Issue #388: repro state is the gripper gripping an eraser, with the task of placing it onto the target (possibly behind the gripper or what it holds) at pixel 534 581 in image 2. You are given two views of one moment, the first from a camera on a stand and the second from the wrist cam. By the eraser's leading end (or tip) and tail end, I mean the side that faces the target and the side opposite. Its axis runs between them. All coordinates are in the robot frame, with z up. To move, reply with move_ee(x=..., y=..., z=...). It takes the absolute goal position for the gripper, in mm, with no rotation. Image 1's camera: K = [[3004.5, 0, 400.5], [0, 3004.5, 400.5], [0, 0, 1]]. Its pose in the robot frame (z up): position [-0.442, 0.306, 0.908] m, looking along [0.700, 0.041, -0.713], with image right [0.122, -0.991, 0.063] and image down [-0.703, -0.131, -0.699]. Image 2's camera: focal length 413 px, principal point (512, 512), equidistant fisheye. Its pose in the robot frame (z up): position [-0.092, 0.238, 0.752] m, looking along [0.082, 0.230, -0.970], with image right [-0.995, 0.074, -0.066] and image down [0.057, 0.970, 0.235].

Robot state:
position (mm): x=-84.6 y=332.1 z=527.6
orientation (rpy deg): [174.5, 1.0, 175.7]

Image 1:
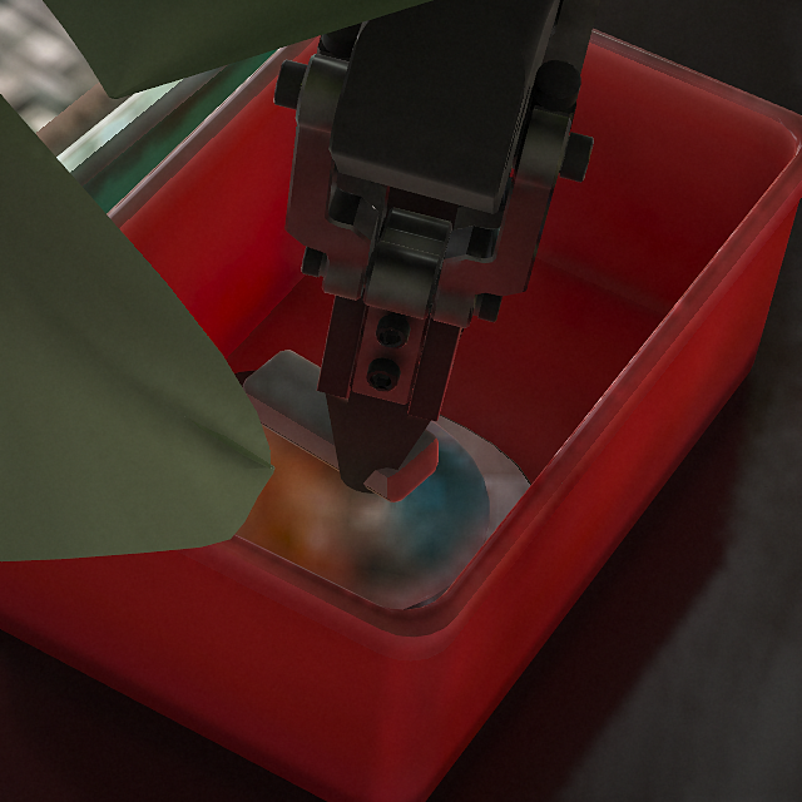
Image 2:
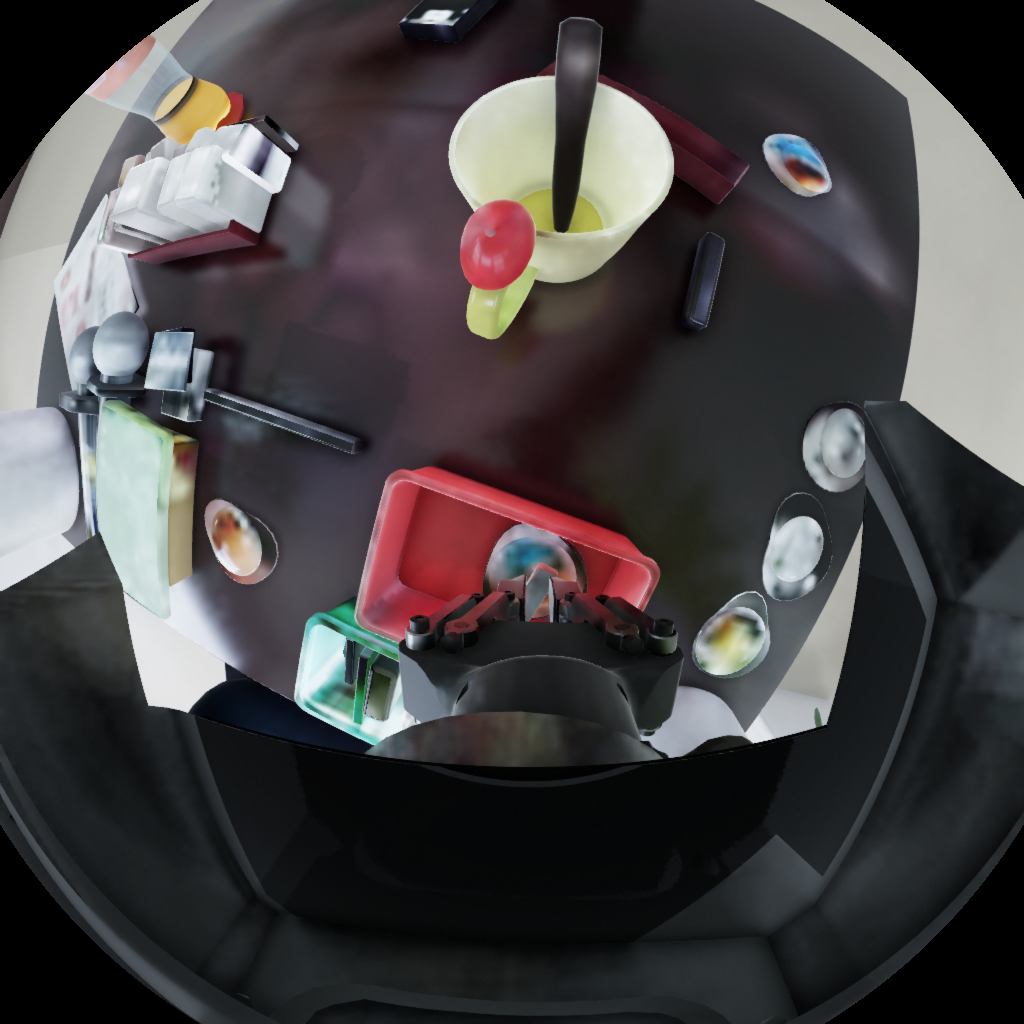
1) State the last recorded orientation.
[174.5, 1.0, 175.7]
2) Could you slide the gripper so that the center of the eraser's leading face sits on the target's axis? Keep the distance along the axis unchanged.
move_ee(x=-84.9, y=332.4, z=527.6)
